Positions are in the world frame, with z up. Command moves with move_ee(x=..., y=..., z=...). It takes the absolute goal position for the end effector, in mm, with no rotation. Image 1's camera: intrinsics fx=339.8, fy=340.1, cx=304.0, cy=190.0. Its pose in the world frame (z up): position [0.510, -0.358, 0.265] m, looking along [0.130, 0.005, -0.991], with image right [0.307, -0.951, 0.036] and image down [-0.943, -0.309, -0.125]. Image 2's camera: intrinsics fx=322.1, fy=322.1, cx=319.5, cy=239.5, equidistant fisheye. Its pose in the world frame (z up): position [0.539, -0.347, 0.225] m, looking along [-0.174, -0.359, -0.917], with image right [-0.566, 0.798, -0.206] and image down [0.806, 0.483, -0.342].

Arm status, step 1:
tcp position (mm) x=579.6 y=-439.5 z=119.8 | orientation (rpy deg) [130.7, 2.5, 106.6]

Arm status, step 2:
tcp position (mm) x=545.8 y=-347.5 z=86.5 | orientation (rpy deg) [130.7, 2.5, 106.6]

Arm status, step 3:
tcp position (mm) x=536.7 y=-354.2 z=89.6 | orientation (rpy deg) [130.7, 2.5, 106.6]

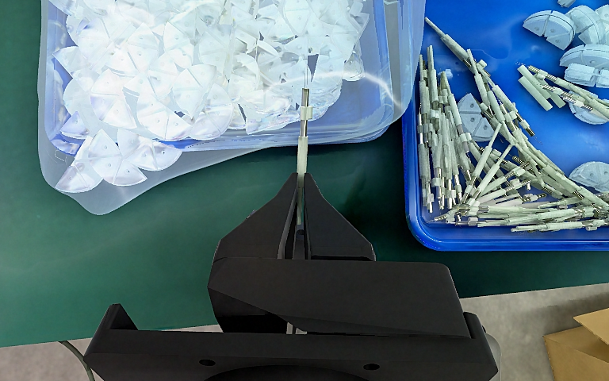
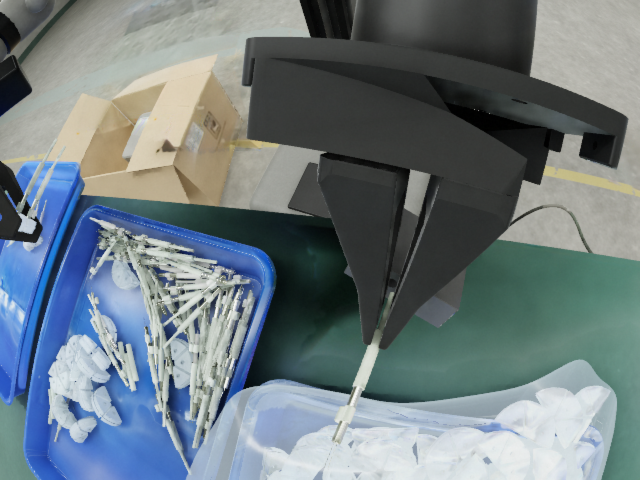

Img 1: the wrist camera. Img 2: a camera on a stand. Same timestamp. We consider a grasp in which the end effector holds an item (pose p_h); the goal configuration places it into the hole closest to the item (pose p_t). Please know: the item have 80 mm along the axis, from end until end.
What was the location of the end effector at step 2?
x=545.8 y=-347.5 z=86.5
